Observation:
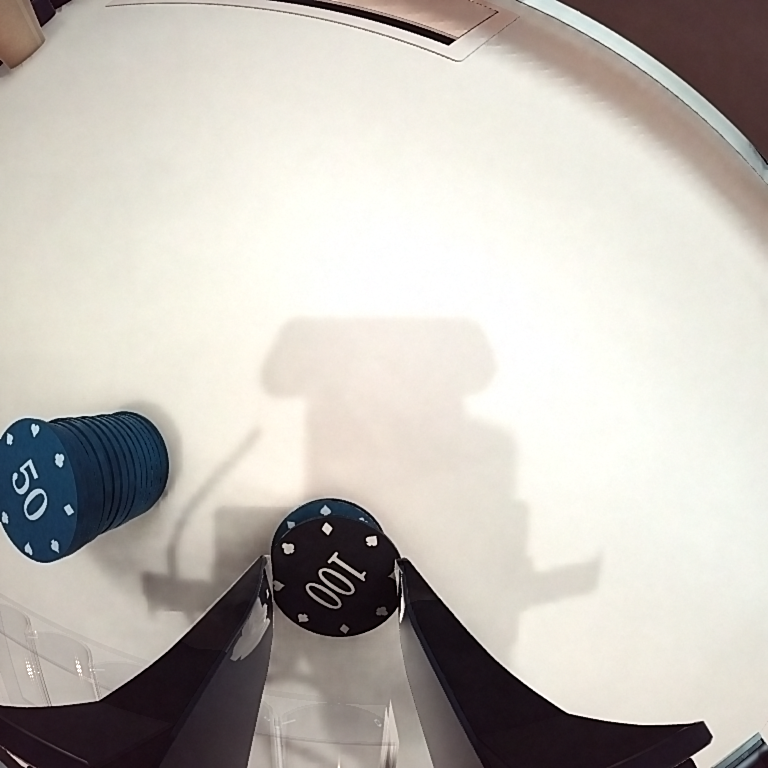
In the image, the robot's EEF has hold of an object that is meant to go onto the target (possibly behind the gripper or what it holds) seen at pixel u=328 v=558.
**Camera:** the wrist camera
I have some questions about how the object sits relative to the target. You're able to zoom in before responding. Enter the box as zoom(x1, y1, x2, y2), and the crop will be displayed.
zoom(230, 450, 450, 670)
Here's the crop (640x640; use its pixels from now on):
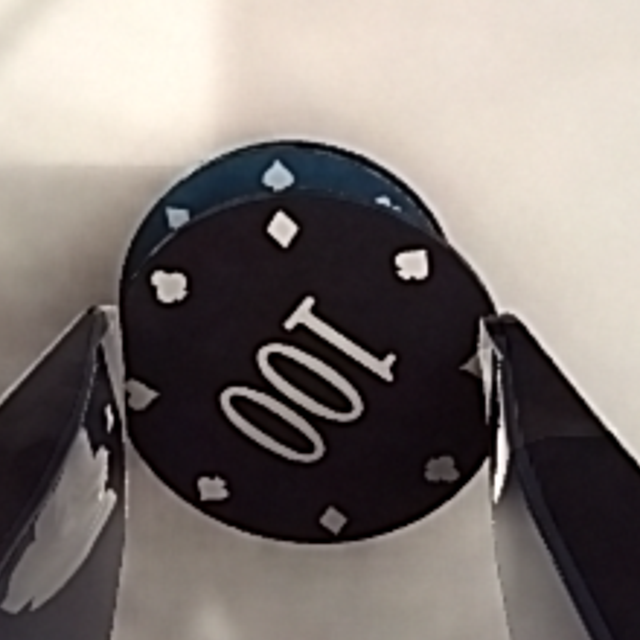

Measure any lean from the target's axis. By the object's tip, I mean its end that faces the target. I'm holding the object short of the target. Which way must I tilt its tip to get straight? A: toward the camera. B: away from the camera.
B

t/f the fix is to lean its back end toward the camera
true

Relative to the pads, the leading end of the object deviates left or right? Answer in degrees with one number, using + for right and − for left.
0
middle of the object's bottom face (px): (309, 371)
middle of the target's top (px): (287, 315)
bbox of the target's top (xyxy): [118, 149, 459, 467]
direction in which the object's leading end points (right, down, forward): [-0.07, 0.05, 1.00]
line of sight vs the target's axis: 17°
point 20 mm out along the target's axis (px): (271, 373)
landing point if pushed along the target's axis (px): (317, 321)
